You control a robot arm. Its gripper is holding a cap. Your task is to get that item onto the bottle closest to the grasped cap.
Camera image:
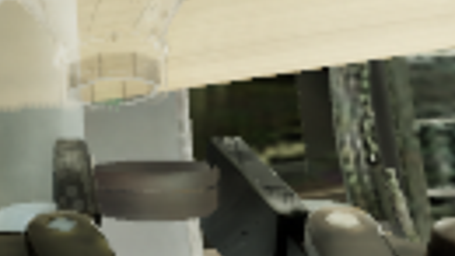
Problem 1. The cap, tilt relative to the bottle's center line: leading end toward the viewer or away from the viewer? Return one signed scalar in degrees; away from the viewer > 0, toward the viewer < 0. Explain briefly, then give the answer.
If it were straight, the cap would be seen about 77° from end-on
It's seen about 96° from end-on
Its rear end leans 96 - 77 = 19° away from the viewer, so its leading end points toward the viewer
Final answer: -19
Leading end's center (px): [152, 166]
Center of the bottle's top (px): [113, 92]
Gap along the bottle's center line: 18.8 mm
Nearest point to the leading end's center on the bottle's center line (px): [119, 175]
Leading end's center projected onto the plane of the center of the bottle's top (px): [144, 80]
